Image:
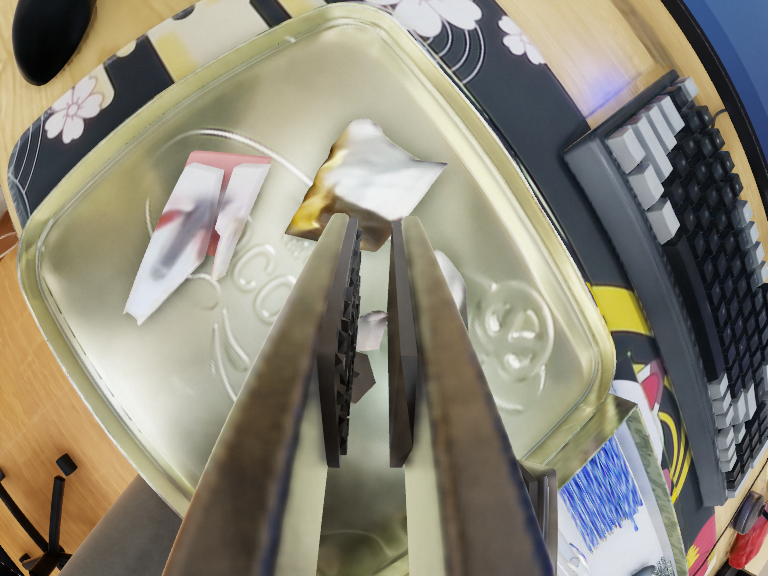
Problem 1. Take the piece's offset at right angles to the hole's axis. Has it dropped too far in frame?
No
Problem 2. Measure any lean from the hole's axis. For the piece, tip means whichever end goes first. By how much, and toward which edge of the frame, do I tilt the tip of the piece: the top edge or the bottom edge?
13° toward the top edge
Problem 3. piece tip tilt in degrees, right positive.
3
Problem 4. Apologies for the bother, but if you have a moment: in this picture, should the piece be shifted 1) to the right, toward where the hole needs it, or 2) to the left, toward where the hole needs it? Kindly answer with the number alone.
2
